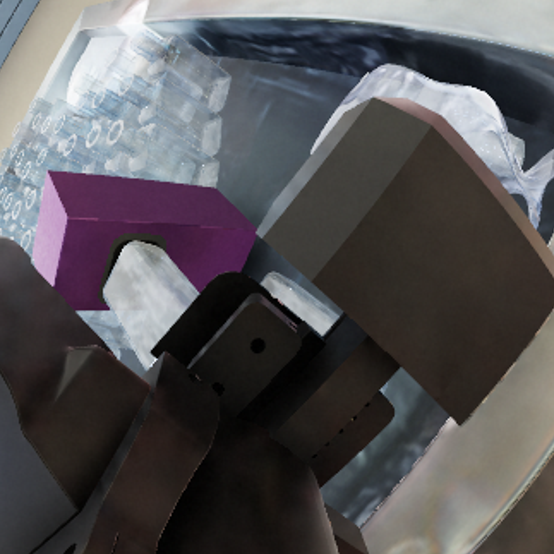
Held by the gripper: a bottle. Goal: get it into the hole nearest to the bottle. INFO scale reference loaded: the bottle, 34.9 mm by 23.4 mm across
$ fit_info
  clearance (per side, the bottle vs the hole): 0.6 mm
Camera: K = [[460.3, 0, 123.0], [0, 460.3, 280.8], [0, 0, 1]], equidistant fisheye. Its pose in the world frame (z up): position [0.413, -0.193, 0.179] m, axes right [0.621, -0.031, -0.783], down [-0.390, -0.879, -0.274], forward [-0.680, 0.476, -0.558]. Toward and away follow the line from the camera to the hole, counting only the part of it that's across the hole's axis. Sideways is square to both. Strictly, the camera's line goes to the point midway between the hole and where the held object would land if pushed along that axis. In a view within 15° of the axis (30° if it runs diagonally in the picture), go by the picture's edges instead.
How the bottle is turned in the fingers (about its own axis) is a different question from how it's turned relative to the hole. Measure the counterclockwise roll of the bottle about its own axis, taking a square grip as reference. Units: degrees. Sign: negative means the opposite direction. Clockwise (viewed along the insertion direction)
14

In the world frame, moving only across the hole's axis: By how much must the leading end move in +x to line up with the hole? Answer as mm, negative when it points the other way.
-1.0

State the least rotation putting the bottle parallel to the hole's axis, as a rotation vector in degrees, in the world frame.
[-1, 0, -4]

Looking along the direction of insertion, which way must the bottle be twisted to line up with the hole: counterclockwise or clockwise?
counterclockwise

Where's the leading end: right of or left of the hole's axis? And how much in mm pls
left, 0.4 mm

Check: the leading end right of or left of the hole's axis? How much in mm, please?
left, 0.4 mm

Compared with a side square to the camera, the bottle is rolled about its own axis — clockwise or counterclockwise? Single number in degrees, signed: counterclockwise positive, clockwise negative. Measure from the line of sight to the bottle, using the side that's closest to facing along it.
35

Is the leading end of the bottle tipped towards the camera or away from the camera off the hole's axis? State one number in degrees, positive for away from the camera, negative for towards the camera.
2

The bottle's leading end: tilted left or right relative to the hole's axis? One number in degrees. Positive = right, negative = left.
-4

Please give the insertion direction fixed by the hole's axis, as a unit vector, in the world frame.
[-0.46, 0.89, 0.00]
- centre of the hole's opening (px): (132, 271)
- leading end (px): (131, 271)
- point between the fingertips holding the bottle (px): (203, 370)
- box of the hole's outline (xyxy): [103, 240, 160, 299]
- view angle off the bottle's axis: 41°
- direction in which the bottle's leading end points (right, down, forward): [-0.36, -0.55, 0.75]
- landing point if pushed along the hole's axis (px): (129, 267)
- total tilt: 4°
